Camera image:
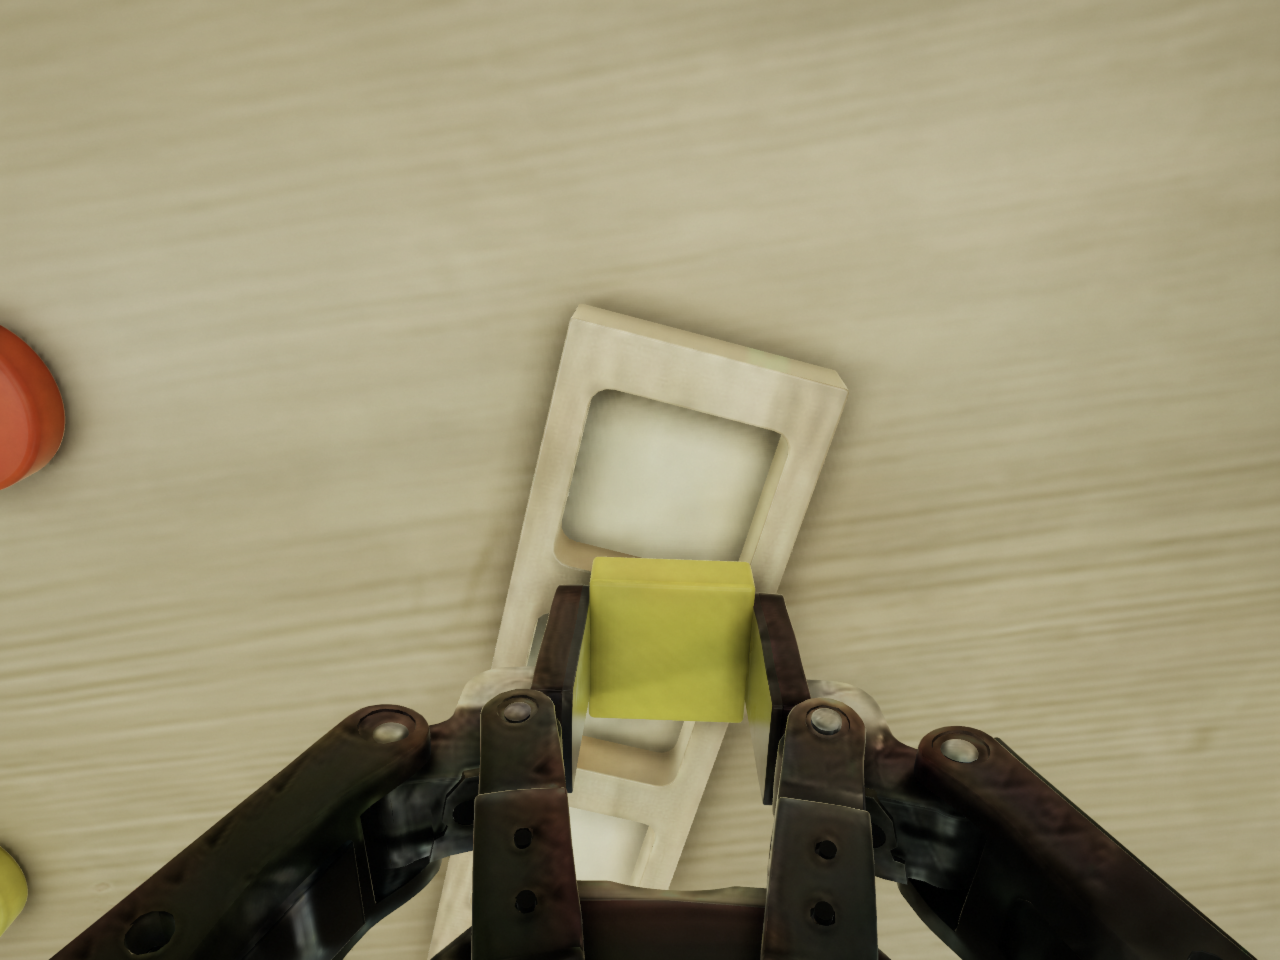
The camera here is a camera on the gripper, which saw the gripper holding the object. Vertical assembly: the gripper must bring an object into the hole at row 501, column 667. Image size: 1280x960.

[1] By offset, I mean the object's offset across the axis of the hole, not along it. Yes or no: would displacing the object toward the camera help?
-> Yes

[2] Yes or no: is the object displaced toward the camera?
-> No

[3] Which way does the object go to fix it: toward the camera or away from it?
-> Toward the camera, 26.7 mm.

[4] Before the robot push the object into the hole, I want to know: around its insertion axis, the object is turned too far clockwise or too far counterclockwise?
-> Too far counterclockwise

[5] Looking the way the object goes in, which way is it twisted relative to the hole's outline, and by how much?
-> Counterclockwise, 13°

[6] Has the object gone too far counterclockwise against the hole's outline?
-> Yes
